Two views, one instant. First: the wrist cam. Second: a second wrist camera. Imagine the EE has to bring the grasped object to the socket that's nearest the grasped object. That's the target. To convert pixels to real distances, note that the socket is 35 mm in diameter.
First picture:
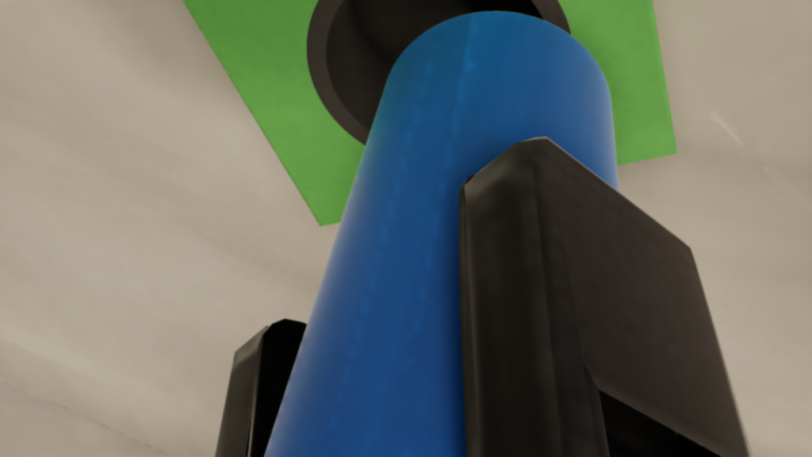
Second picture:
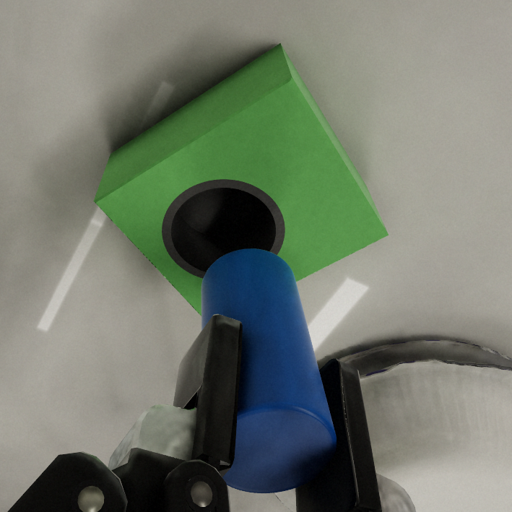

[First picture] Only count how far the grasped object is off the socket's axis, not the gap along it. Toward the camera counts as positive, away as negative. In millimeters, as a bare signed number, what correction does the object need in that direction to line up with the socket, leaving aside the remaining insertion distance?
-6

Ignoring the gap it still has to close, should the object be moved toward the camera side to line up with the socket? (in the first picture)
No

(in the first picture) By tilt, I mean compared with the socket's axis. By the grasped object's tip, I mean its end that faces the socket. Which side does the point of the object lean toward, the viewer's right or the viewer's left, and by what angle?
The viewer's right, 3.0°

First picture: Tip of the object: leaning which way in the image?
Right

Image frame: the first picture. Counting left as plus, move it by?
9 mm

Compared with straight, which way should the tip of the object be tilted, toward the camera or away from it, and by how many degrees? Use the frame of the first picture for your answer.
Toward the camera, 2.5°

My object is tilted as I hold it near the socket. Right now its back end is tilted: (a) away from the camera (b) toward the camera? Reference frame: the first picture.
b

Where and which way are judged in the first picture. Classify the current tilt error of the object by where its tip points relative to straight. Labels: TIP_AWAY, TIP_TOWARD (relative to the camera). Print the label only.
TIP_AWAY
